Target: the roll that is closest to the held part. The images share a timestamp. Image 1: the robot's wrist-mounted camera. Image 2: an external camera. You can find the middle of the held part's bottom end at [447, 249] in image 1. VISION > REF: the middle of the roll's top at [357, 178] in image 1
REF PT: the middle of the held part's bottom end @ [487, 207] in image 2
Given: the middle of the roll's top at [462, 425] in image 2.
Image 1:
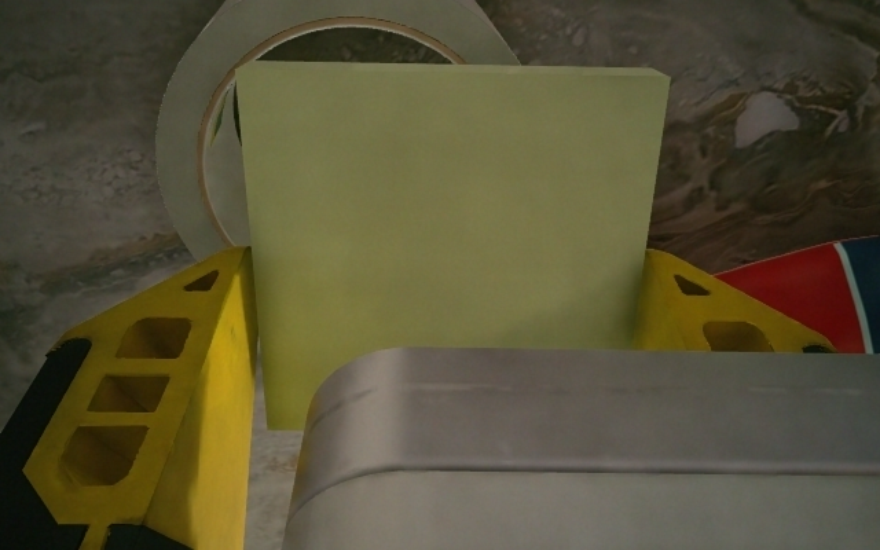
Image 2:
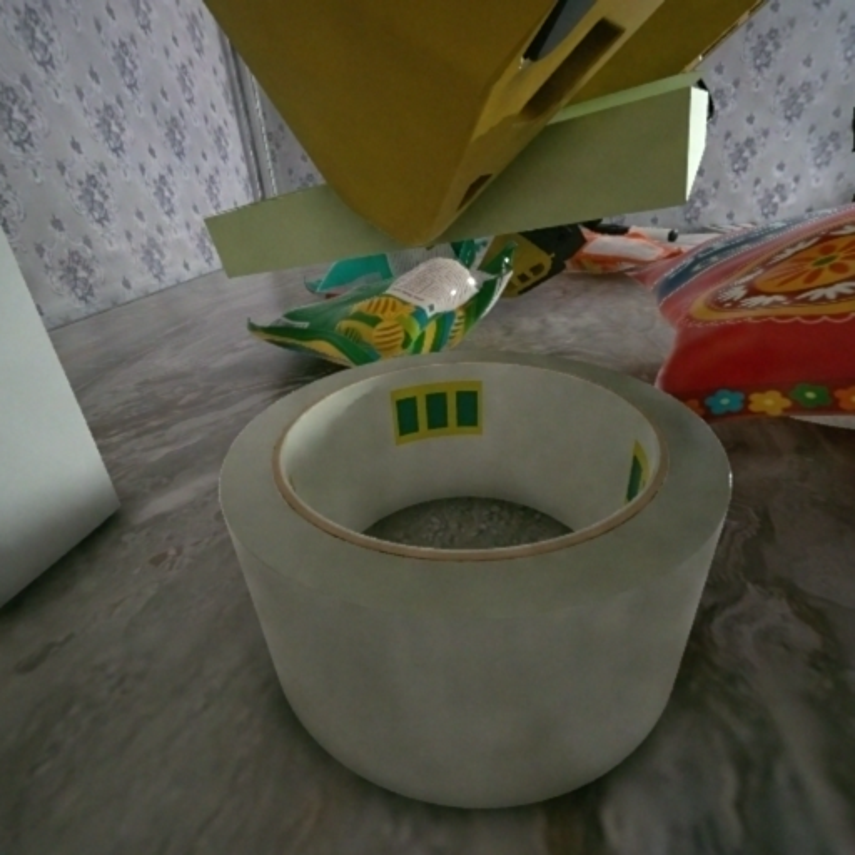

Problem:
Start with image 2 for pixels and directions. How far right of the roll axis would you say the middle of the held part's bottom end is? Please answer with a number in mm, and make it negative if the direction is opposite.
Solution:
+5.7

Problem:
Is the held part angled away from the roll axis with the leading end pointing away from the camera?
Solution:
Yes

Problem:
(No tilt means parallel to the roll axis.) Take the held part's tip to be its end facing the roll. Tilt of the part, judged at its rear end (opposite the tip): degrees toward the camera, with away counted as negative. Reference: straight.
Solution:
2°

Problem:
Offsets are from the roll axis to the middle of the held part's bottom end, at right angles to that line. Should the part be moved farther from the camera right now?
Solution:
No

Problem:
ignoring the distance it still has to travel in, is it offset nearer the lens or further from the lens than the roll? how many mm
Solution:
further from the lens, 17.8 mm

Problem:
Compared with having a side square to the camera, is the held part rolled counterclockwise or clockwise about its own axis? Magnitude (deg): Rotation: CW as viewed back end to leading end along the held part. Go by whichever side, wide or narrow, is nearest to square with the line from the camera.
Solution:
Clockwise, 22°

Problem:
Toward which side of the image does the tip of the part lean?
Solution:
Right
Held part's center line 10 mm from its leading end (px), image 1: [448, 268]
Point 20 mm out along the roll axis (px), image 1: [357, 213]
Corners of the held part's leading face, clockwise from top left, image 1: [249, 60], [653, 67], [607, 402], [277, 399]
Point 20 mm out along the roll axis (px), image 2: [460, 334]
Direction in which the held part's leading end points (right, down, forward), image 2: [0.22, 0.85, 0.47]
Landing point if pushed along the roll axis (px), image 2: [487, 390]
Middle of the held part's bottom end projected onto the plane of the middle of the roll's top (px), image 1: [430, 170]

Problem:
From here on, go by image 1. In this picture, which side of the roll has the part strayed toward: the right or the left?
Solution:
It has strayed toward the right.

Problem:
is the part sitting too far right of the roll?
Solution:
yes
